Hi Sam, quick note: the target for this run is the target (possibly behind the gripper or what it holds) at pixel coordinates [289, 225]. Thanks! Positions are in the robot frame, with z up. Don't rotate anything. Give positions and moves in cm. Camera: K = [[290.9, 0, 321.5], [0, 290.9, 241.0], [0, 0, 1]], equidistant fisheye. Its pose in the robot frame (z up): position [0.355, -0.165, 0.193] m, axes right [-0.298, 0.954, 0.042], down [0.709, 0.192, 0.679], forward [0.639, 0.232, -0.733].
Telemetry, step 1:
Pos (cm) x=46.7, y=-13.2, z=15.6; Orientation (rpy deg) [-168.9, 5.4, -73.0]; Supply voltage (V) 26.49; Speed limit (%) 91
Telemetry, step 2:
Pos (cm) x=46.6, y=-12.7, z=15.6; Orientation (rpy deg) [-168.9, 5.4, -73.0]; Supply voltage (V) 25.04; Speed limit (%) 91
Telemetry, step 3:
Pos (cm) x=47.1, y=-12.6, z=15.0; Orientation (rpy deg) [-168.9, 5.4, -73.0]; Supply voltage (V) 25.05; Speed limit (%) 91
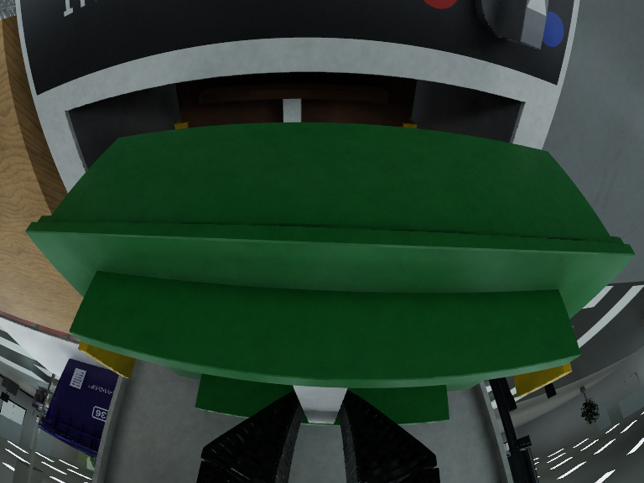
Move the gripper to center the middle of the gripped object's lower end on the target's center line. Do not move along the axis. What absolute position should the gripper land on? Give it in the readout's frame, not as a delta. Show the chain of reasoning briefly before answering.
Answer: Now at x=47.1, y=-12.6, z=15.0
Move by x=0.6, y=-2.1, z=0.0
x: 47.1 + 0.6 = 47.7
y: -12.6 - 2.1 = -14.7
z: 15.0 + 0.0 = 15.0
Answer: x=47.7, y=-14.7, z=15.0

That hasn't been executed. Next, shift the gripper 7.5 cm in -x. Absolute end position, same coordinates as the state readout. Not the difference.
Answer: x=39.6, y=-12.6, z=15.0

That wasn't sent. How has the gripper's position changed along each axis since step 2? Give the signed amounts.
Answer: x=0.5, y=0.1, z=-0.6

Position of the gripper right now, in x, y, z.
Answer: x=47.1, y=-12.6, z=15.0
